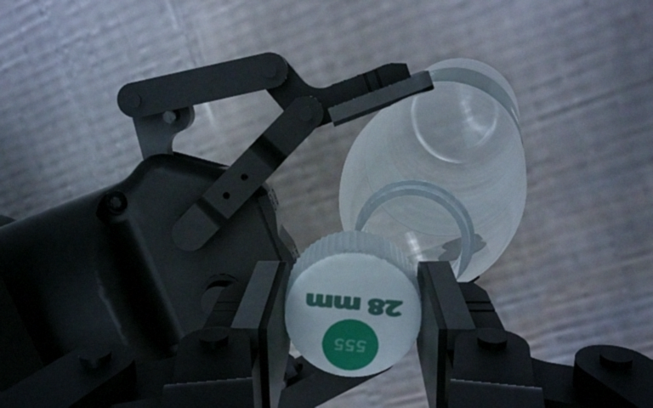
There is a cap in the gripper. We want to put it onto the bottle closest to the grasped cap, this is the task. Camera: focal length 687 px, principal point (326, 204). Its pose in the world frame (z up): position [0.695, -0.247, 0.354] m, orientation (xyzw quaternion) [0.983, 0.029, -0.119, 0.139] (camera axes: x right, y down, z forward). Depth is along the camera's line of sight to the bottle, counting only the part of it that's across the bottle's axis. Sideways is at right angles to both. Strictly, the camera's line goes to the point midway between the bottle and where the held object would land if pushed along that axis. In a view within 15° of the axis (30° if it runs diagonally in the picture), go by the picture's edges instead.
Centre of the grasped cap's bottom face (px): (352, 292)
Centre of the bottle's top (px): (405, 259)
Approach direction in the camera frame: [0.24, -0.27, 0.93]
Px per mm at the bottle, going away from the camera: 3.8
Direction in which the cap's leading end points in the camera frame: [0.03, -0.26, 0.96]
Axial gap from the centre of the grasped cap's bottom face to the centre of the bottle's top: 11.3 mm
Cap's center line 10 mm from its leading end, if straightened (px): (343, 309)
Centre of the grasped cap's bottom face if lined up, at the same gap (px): (399, 276)
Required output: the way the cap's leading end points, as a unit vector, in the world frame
[-0.21, -0.02, -0.98]
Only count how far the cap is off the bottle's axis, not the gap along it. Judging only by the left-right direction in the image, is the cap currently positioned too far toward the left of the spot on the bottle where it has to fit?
Yes
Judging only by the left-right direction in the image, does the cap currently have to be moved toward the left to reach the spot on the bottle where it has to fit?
No
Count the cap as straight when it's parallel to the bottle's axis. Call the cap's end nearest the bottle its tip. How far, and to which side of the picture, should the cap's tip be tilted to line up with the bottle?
11° to the right
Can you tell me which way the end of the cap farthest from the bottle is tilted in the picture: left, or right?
Right
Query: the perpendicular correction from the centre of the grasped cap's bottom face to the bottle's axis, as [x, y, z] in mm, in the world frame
[10.6, 5.3, 0.0]
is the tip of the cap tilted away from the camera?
yes
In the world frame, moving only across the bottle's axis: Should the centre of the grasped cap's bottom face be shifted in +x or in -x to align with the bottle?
+x
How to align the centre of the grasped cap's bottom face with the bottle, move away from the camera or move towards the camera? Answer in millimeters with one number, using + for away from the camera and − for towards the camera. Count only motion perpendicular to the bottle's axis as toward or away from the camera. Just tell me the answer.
-8.7
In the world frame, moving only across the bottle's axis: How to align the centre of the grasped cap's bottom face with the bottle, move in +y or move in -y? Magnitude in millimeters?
5.3 mm +y
